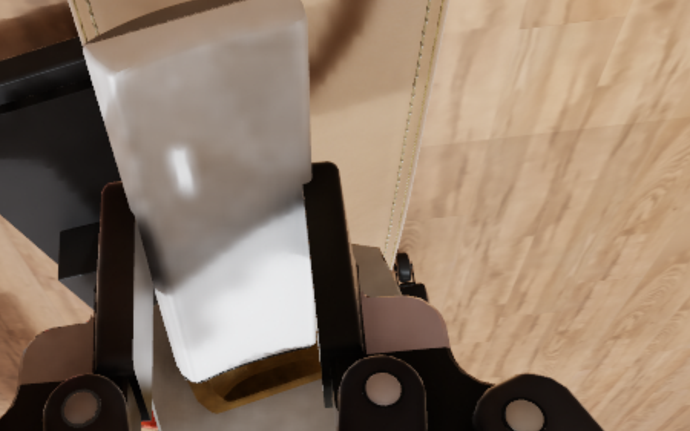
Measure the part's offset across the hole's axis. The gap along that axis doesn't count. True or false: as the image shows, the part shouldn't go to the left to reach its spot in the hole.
True
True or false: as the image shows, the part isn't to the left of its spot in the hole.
False
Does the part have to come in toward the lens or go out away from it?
out
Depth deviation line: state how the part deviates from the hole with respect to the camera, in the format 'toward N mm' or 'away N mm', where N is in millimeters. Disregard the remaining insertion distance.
toward 0.9 mm
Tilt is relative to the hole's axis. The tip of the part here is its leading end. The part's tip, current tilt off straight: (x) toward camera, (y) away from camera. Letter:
x
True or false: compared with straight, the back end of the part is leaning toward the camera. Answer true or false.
false
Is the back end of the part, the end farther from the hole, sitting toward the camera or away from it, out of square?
Away from it
